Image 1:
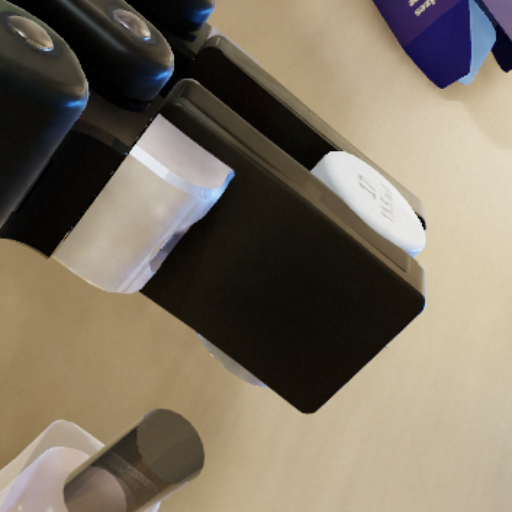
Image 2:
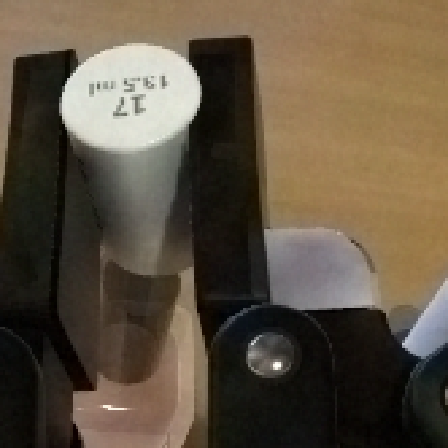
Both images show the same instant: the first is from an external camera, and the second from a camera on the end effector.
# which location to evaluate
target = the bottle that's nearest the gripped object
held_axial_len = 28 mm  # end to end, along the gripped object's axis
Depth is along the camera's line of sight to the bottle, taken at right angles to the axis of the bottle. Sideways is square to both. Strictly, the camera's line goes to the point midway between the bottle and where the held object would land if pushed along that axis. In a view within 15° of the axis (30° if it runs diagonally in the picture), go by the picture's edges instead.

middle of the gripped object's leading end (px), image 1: (237, 339)
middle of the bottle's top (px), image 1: (171, 445)
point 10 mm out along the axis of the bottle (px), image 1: (207, 420)
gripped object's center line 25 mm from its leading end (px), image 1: (365, 211)
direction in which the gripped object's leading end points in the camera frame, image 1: [-0.58, 0.58, 0.57]
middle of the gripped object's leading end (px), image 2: (159, 223)
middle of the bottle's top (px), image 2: (141, 281)
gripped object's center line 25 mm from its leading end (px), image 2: (132, 106)
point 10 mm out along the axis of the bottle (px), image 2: (148, 247)
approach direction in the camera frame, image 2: [-0.11, 0.57, 0.81]
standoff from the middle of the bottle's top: 26.7 mm
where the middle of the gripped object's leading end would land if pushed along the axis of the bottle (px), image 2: (138, 319)
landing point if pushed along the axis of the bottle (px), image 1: (137, 417)
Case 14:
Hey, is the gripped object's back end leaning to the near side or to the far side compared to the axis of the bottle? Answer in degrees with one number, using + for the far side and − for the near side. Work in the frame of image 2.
-4
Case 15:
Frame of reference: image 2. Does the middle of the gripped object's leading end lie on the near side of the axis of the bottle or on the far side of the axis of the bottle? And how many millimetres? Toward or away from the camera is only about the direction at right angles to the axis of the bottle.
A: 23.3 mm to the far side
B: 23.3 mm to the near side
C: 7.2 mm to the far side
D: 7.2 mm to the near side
D
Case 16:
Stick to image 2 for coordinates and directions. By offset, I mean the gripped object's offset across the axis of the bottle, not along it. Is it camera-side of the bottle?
Yes.
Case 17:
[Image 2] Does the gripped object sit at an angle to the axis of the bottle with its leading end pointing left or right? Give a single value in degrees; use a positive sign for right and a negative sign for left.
14
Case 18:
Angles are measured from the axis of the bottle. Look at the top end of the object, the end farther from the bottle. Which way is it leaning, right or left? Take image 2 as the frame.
Left
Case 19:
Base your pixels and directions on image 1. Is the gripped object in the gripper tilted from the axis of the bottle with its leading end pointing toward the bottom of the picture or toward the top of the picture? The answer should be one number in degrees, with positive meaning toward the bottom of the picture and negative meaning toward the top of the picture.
7
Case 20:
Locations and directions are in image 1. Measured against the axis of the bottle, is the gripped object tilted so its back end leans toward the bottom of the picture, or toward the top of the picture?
up
